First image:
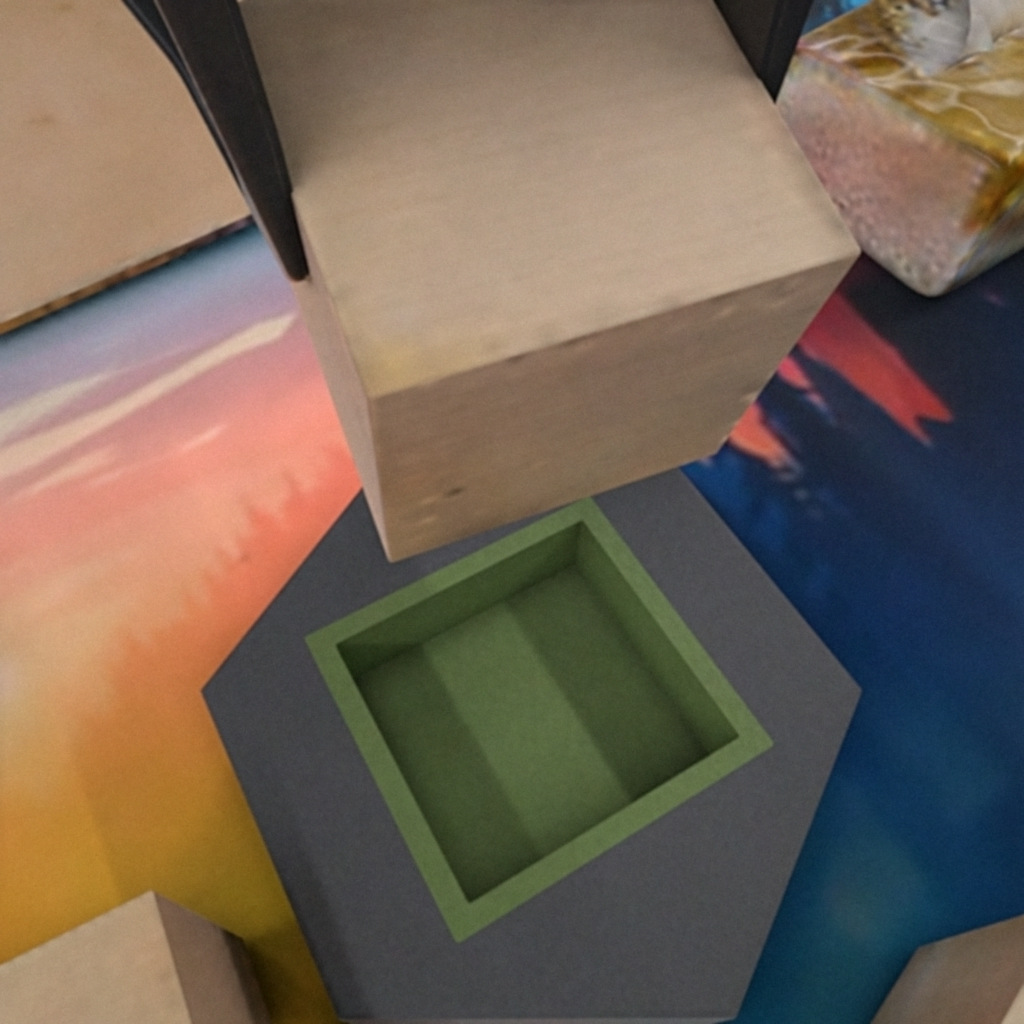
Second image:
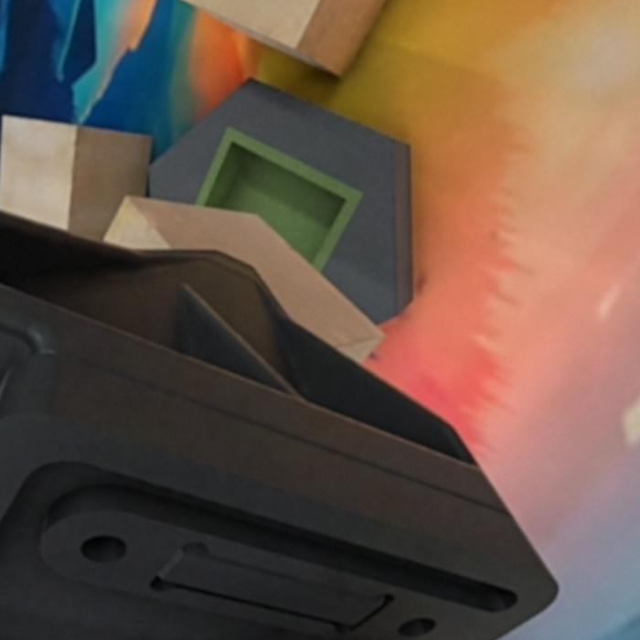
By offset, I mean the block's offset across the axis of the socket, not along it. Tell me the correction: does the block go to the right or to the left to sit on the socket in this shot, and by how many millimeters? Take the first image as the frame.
To the right, 7.7 millimeters
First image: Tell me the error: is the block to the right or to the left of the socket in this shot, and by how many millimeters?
To the left, 7.7 millimeters
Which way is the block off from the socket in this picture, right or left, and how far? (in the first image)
Left, 7.7 mm
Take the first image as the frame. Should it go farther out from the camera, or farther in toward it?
Farther in toward the camera, 41.0 mm.
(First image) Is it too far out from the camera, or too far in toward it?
Too far out from the camera, 41.0 mm.
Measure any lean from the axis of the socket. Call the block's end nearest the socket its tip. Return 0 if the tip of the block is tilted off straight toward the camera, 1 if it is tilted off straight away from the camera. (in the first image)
1
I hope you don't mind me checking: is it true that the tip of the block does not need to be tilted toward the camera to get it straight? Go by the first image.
No
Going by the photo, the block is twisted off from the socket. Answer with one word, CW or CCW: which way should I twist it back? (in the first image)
CCW
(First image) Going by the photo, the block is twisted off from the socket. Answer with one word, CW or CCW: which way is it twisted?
CW
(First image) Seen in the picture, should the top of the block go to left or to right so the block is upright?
left
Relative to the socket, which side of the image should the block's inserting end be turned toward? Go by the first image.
Right
